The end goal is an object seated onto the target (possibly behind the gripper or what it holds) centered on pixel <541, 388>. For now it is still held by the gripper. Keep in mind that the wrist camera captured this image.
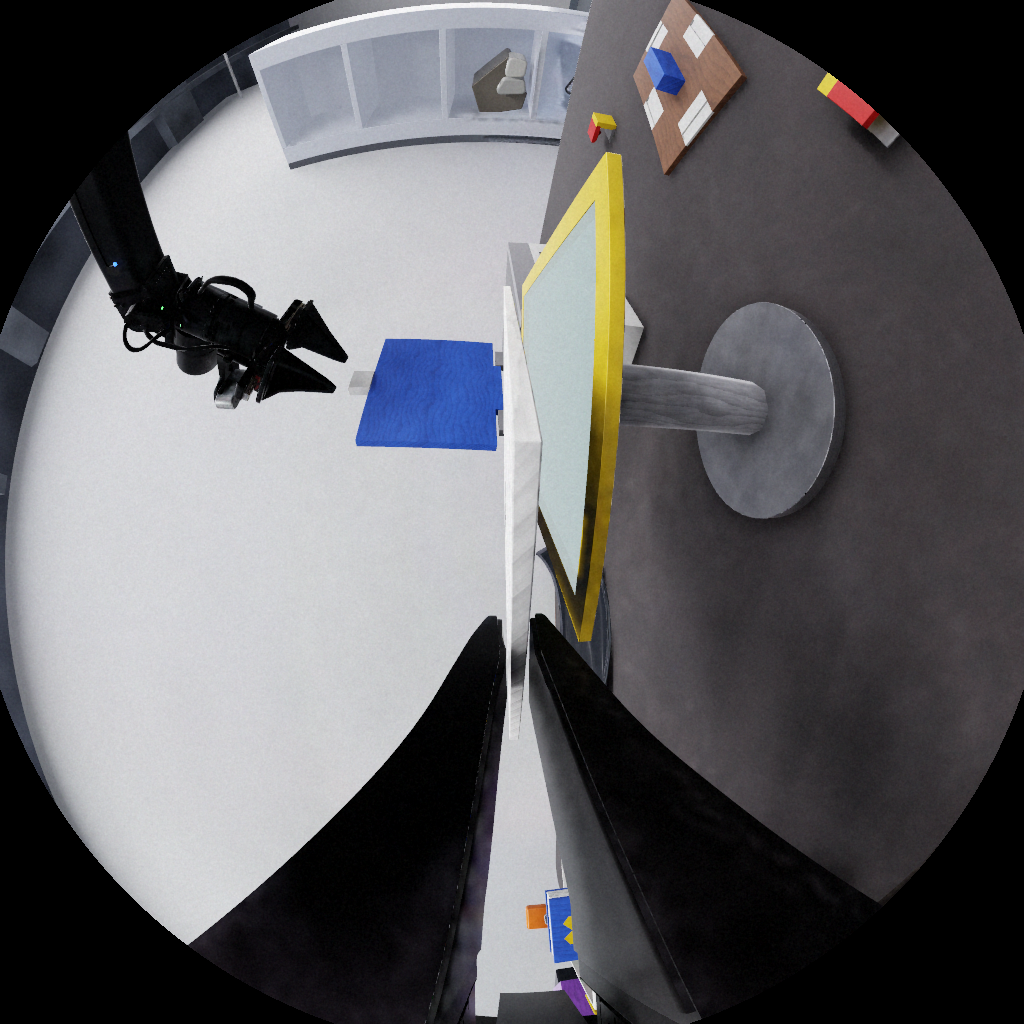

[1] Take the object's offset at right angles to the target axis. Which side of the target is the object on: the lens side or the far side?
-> the lens side
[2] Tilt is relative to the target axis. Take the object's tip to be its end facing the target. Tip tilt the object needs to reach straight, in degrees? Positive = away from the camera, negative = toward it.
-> +3.3°
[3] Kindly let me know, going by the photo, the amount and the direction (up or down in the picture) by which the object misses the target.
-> Down, 29.6 mm
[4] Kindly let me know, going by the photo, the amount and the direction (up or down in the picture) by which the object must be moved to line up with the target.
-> Up, 29.6 mm
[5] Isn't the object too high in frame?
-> No
